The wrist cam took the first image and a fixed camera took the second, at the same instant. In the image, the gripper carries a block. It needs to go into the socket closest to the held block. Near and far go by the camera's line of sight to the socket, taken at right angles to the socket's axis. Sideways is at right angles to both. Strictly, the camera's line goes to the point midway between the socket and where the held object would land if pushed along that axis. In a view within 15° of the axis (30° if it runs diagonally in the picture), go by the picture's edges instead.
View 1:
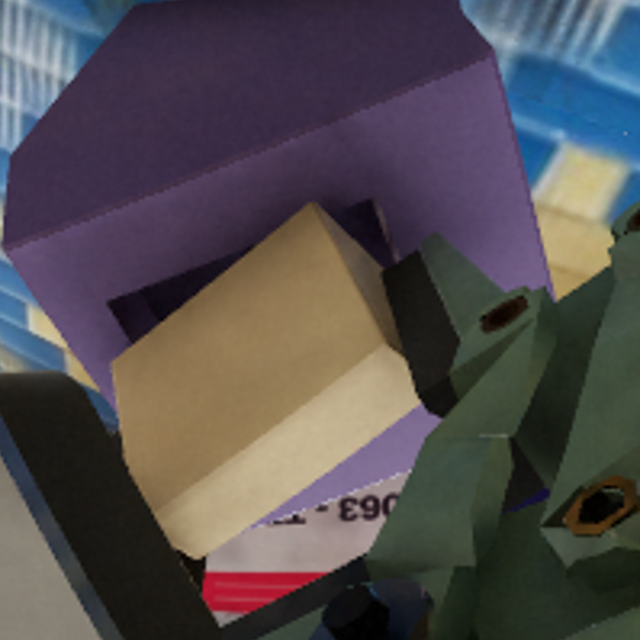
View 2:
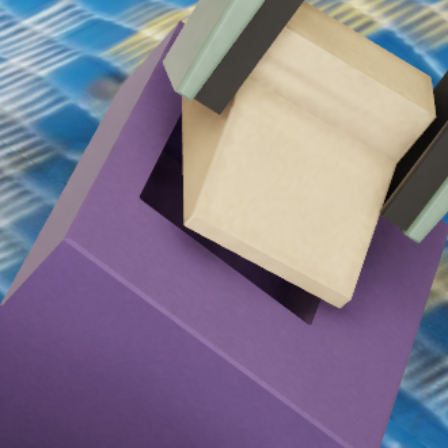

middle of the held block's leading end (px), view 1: (292, 354)
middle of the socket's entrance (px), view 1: (287, 345)
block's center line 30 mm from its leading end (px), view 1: (336, 467)
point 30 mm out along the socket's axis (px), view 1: (322, 464)
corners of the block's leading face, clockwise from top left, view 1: (109, 363), (313, 199), (458, 339), (274, 478)
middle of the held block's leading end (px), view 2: (259, 195)
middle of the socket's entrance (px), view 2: (252, 201)
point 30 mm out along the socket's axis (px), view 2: (324, 127)
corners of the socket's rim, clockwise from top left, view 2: (196, 82), (356, 204), (310, 326), (138, 197)
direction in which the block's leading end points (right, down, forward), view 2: [-0.64, 0.58, 0.50]
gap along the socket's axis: 2.8 mm
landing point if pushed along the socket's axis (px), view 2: (253, 202)
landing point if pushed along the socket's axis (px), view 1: (289, 344)

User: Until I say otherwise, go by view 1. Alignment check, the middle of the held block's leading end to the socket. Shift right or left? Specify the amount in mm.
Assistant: left, 0.4 mm

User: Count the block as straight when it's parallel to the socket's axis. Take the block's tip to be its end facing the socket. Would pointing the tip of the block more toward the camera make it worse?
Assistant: No

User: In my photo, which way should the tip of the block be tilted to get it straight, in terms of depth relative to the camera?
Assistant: Toward the camera

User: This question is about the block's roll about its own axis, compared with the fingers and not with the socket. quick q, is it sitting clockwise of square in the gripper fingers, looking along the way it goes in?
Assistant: no

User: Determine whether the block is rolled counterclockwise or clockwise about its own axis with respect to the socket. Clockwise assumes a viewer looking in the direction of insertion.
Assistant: counterclockwise

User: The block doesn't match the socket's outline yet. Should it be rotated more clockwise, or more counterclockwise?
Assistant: It should be rotated more clockwise.

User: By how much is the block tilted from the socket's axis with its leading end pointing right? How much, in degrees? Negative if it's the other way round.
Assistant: -3

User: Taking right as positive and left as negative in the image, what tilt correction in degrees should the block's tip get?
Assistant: 3°

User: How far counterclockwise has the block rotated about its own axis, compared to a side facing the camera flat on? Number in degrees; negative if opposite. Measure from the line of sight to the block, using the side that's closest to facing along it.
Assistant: 23

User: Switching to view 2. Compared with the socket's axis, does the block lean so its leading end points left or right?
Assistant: left
